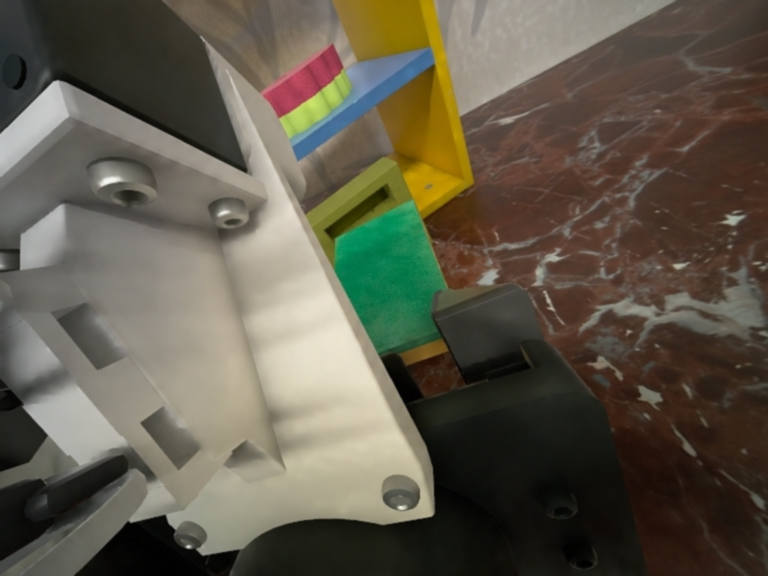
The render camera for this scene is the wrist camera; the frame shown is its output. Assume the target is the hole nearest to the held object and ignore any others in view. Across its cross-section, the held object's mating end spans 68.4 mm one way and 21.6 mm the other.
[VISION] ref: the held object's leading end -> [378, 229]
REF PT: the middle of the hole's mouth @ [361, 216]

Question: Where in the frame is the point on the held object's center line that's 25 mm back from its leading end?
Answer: [382, 247]
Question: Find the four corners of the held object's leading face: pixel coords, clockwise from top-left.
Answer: [335, 237], [412, 198], [422, 220], [349, 255]
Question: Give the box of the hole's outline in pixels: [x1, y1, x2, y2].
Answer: [323, 182, 397, 248]
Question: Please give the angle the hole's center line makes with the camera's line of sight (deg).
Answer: 28
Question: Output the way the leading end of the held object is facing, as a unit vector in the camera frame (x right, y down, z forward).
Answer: [-0.11, -0.71, 0.70]
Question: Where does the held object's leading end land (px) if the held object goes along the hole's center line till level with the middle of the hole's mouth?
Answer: [364, 215]
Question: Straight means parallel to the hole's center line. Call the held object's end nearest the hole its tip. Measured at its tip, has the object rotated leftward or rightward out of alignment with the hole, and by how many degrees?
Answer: Rightward, 17°
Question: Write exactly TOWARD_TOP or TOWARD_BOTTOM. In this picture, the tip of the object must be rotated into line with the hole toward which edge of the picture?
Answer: TOWARD_BOTTOM
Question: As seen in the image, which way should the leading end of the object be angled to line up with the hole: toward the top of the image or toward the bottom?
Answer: bottom
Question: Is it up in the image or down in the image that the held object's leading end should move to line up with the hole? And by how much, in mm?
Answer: 0.7 mm down
